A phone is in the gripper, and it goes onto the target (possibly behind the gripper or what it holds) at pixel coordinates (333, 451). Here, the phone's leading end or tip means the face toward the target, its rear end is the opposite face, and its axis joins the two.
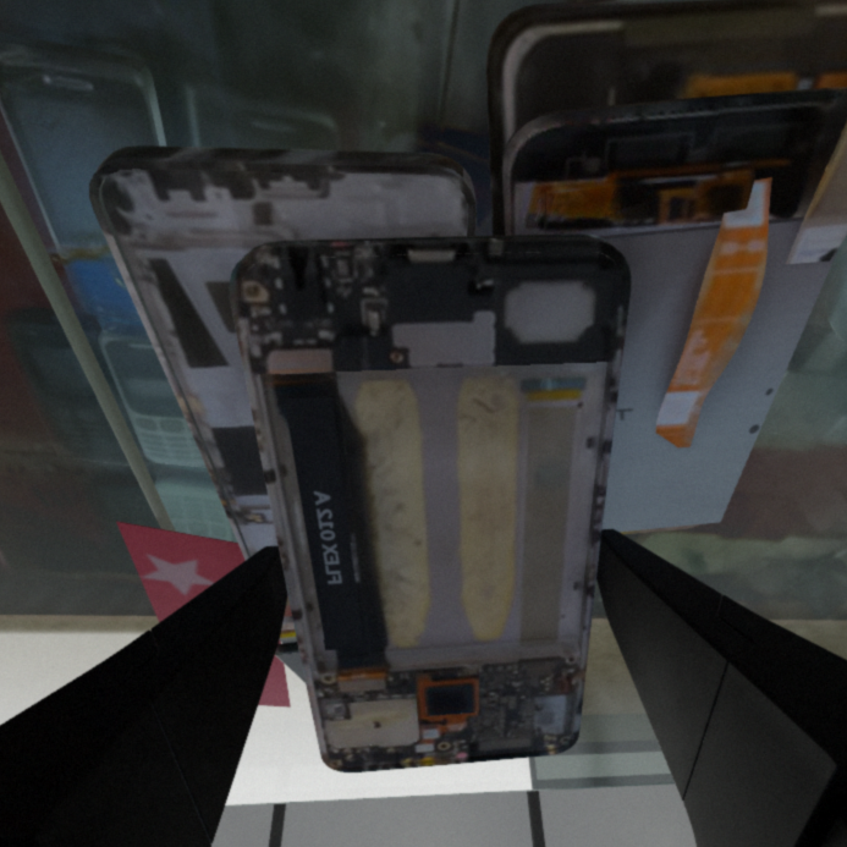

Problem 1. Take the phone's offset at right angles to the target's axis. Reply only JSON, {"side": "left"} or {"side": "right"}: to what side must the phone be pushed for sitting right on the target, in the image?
{"side": "left"}

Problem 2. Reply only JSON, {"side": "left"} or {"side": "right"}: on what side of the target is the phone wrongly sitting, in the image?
{"side": "right"}

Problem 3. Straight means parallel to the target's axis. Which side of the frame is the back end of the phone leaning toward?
Left

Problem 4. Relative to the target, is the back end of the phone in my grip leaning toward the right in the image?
No

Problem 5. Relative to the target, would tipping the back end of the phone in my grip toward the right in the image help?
Yes

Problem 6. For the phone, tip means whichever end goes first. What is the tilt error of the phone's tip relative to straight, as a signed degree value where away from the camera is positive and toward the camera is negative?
+19°

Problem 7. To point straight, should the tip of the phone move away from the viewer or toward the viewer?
toward

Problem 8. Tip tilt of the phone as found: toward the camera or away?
As found, the tip is tilted 19° away from the camera.

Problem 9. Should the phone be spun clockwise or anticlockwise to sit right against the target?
clockwise

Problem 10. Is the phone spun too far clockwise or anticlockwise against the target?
anticlockwise

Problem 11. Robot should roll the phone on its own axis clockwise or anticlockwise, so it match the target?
clockwise
